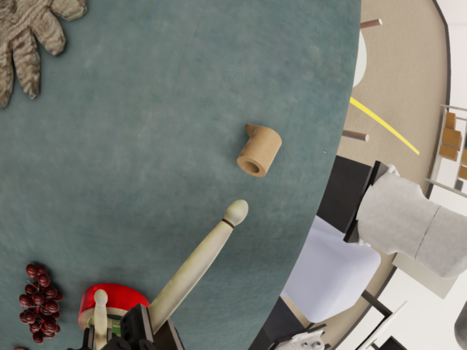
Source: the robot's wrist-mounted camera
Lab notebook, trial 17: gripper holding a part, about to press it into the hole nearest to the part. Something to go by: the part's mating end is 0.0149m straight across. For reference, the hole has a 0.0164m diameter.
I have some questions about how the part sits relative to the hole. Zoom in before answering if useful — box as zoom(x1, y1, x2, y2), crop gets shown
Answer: zoom(200, 130, 350, 280)
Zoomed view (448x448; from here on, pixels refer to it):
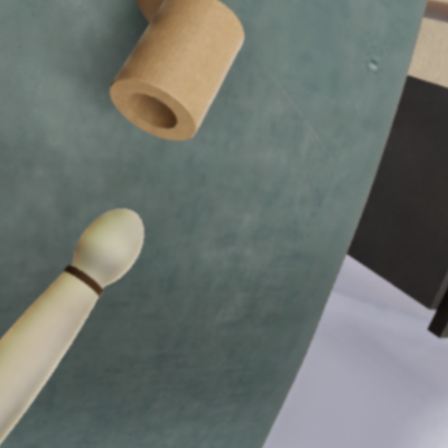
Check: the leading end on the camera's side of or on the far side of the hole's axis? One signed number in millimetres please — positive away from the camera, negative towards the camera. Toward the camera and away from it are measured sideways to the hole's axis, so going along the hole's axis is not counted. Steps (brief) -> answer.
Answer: Leading end at [134, 213], hole at [152, 111]
Gap along the axis ≈ 33.5 mm
Pushed straight in, it lands at [189, 113]
Its miss has a component of 15.9 px towards the camera
Scale that way ≈ 1.63 px/mm
Offset = 15.9 / 1.63 = 9.8 mm
So: -9.8
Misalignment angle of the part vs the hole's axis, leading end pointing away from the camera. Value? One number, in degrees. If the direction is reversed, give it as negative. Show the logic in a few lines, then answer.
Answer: If it were straight, the part would be seen about 72° from end-on
It's seen about 73° from end-on
Its rear end leans 73 - 72 = 1° away from the camera, so its leading end points towards the camera
So: -1
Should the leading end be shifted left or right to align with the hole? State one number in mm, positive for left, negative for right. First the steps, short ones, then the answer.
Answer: Leading end at [134, 213], hole at [152, 111]
Gap along the axis ≈ 33.5 mm
Pushed straight in, it lands at [189, 113]
Its miss has a component of 33.4 px right
Scale that way ≈ 3.47 px/mm
Offset = 33.4 / 3.47 = 9.6 mm
So: +9.6
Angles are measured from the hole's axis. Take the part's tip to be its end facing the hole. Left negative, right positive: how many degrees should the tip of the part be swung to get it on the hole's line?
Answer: -7°
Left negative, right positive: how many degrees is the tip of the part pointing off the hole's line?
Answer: 7°
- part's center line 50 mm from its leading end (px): [16, 369]
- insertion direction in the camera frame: [0.48, -0.78, 0.39]
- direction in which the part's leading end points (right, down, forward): [0.58, -0.73, 0.36]
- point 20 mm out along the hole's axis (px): [120, 165]
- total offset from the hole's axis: 13.7 mm
